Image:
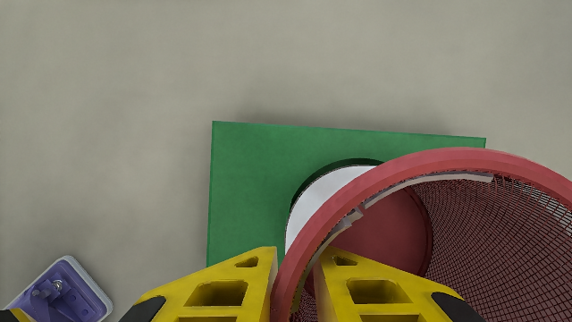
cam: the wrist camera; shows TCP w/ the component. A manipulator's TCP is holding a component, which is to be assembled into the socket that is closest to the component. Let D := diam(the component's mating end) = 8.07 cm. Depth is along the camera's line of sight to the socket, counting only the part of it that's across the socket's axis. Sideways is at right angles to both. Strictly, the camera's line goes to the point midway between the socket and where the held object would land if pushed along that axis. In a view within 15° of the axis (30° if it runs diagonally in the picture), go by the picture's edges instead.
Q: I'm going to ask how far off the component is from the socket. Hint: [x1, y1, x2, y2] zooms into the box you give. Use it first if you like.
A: [220, 52, 490, 322]
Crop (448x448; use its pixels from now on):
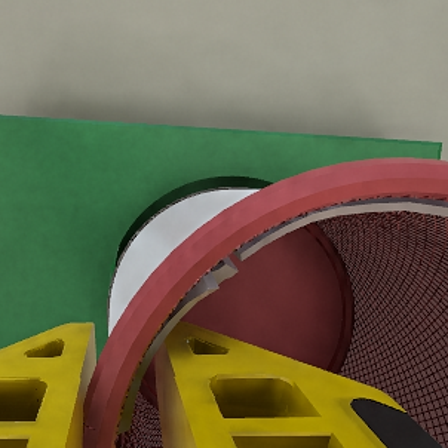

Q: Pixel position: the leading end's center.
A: (231, 311)

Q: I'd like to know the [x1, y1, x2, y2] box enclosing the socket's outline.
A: [109, 176, 355, 415]

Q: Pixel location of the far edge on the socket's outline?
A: (276, 408)

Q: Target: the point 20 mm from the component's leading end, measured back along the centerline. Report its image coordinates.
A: (248, 329)

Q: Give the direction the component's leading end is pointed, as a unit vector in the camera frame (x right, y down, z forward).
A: [-0.02, -0.01, 1.00]

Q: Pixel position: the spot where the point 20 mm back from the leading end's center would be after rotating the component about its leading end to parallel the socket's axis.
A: (240, 334)

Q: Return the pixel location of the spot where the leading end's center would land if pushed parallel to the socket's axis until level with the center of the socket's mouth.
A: (226, 298)

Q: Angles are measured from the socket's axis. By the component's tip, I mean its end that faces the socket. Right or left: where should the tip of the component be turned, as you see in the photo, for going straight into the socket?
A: right

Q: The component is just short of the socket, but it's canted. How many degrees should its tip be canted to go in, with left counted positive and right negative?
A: -8°
